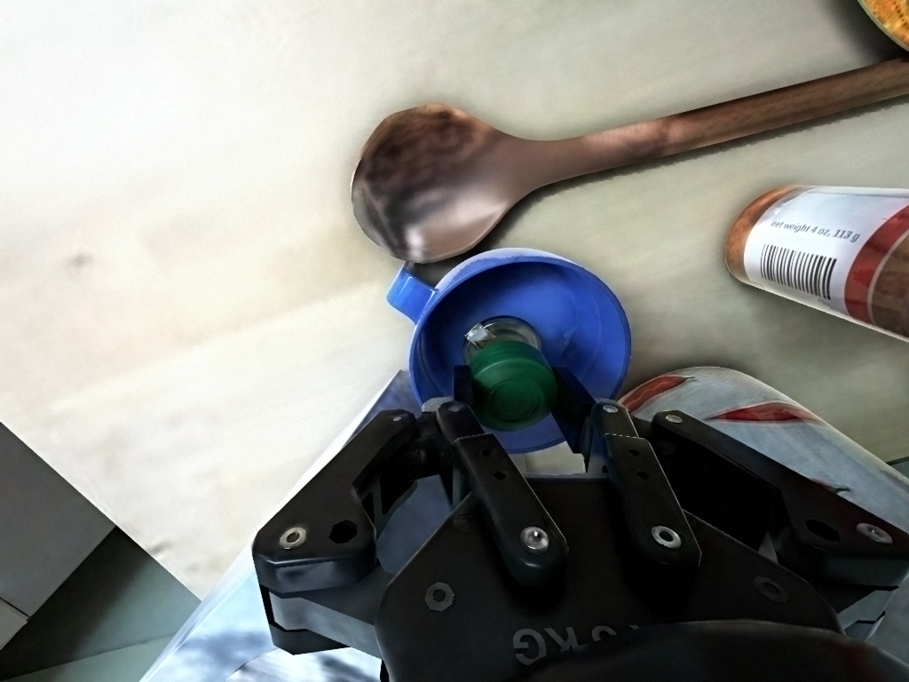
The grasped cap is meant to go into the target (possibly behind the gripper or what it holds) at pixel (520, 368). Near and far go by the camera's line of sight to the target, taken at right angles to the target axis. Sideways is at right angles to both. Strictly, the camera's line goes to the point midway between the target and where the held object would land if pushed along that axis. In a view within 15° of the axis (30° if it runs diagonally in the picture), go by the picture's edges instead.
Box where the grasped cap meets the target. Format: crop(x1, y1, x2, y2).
crop(230, 160, 700, 630)
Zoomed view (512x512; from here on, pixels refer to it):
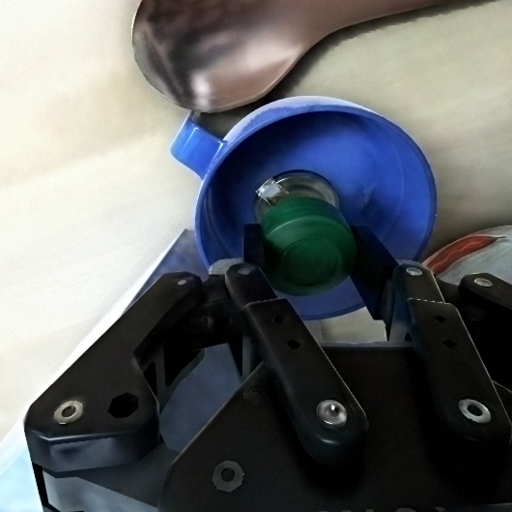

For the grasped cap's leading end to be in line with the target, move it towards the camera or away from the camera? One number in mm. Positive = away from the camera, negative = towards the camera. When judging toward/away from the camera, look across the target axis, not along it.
-0.1

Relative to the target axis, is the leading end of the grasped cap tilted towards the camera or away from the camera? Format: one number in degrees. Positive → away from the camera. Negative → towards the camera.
-4.2

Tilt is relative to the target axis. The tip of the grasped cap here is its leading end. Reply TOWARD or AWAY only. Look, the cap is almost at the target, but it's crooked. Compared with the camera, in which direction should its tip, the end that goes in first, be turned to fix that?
AWAY
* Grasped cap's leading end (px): [301, 236]
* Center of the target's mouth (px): [316, 227]
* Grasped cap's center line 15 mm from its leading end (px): [307, 257]
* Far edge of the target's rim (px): [347, 310]
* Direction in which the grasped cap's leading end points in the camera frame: [-0.03, -0.49, 0.87]
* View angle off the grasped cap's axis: 36.5°
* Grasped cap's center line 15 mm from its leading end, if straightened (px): [307, 255]
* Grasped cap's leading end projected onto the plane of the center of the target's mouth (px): [300, 233]
